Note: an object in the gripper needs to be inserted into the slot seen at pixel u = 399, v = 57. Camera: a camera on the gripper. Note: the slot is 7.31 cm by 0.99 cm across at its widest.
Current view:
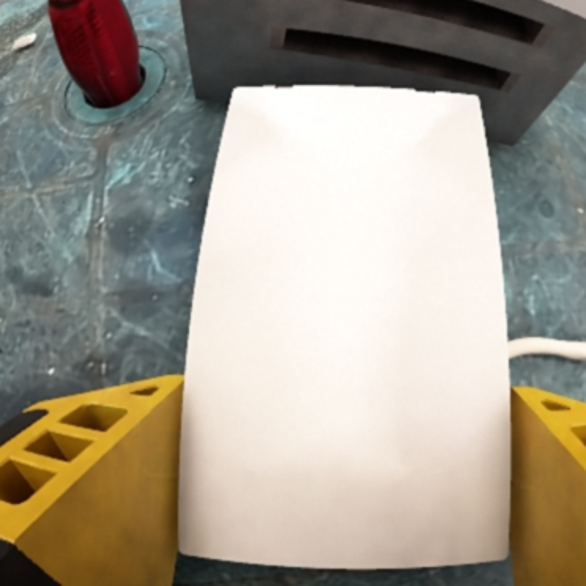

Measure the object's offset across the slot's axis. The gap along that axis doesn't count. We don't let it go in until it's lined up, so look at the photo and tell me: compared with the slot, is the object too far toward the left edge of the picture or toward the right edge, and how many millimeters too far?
Toward the left edge, 13 mm

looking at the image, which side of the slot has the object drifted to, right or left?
left

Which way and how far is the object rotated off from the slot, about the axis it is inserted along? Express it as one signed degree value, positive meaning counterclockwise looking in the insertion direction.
+10°

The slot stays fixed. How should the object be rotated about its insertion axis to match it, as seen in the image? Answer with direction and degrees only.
clockwise 10 degrees

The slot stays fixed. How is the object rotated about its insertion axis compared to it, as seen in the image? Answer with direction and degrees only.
counterclockwise 10 degrees
